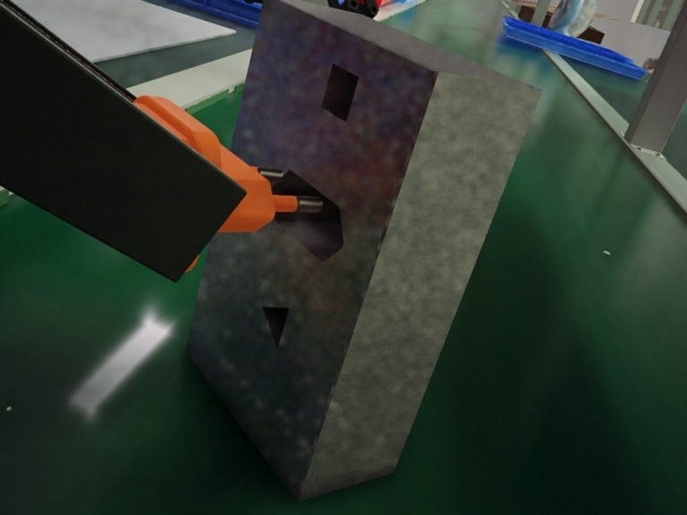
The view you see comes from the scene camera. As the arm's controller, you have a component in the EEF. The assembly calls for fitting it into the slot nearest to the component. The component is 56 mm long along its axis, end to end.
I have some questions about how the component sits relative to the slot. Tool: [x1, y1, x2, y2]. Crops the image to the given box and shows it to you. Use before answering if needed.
[210, 90, 440, 320]
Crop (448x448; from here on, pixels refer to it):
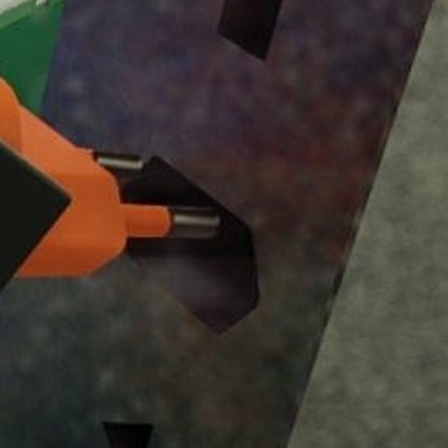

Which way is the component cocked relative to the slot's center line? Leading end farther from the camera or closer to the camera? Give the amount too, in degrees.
Farther, 5 degrees

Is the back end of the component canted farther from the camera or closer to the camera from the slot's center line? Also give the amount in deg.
Closer, 5 degrees

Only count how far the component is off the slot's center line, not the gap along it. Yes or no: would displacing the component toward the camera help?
Yes

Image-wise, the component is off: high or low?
High
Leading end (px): (174, 193)
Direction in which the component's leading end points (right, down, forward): [0.72, -0.03, 0.69]
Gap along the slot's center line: 1.3 mm
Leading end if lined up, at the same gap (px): (178, 242)
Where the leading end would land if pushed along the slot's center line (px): (182, 194)
